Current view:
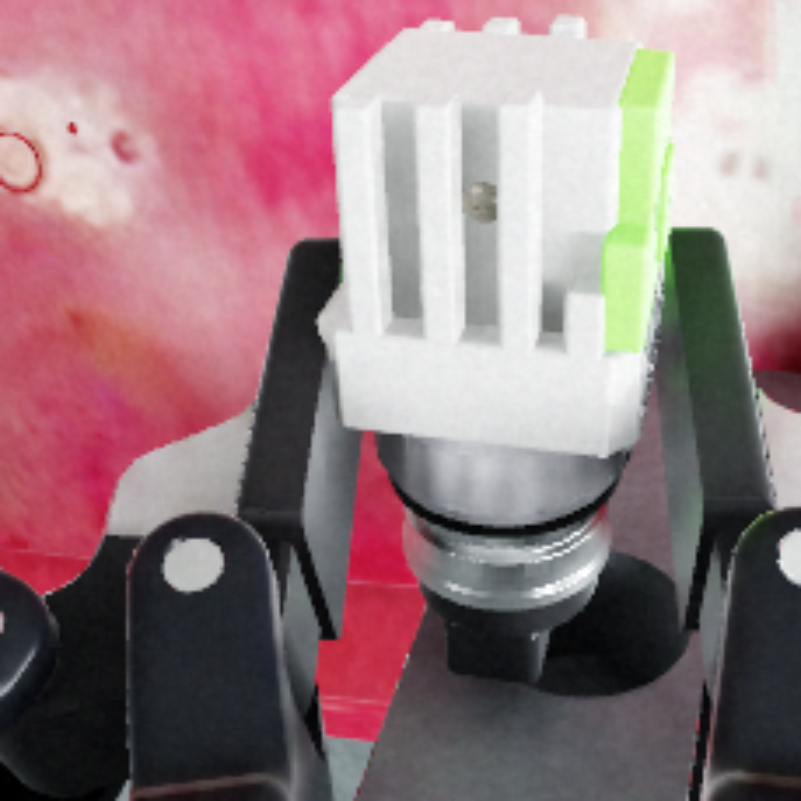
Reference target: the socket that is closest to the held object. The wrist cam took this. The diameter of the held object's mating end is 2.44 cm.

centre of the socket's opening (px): (583, 617)
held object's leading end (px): (508, 622)
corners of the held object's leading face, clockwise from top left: (482, 562), (565, 572), (537, 690), (445, 677)
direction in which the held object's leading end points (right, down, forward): [-0.03, 0.87, 0.50]
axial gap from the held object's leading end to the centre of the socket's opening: 2.3 mm
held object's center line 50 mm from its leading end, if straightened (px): (501, 262)
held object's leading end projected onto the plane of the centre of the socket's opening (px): (508, 636)
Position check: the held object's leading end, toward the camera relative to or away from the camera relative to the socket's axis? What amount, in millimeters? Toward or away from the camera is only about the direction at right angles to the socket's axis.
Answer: toward, 3.5 mm
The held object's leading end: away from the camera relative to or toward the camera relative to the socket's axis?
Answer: toward
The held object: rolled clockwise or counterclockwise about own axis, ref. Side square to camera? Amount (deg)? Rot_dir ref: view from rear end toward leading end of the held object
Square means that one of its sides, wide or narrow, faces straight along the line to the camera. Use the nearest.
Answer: clockwise, 12°
